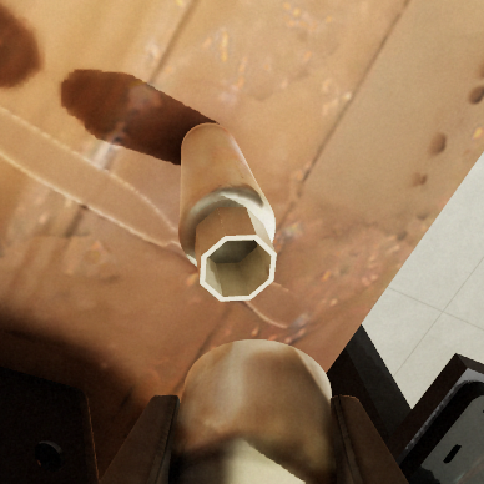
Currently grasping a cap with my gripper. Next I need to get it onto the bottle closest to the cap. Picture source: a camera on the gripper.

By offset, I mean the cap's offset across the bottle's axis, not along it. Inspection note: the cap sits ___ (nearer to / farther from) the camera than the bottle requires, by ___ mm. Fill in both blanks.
Nearer to, 4 mm
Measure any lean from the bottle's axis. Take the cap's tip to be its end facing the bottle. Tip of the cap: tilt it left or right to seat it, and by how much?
Left by 15°
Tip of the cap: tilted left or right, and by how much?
Right by 15°
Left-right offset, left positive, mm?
3 mm
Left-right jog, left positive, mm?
-3 mm
